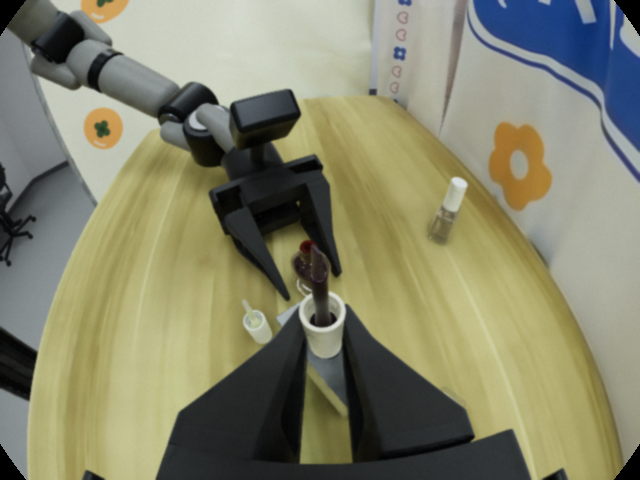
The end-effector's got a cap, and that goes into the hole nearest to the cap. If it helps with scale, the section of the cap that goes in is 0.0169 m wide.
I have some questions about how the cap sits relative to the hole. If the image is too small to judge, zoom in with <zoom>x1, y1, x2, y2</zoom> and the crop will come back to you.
<zoom>290, 280, 390, 380</zoom>
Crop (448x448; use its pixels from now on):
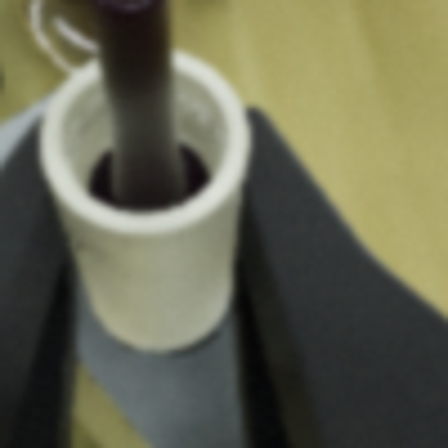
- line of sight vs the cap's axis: 17°
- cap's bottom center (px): (160, 285)
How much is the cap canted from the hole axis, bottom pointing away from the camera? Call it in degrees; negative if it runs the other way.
+1
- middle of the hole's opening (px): (164, 286)
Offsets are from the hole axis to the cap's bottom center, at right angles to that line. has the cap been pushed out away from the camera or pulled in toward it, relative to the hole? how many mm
pulled in toward the camera, 1.9 mm
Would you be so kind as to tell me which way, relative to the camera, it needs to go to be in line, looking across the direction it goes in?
Away from the camera
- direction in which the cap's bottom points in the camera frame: [0.05, 0.64, 0.76]
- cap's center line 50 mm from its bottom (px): (138, 84)
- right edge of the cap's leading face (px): (231, 281)
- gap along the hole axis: 6.0 mm
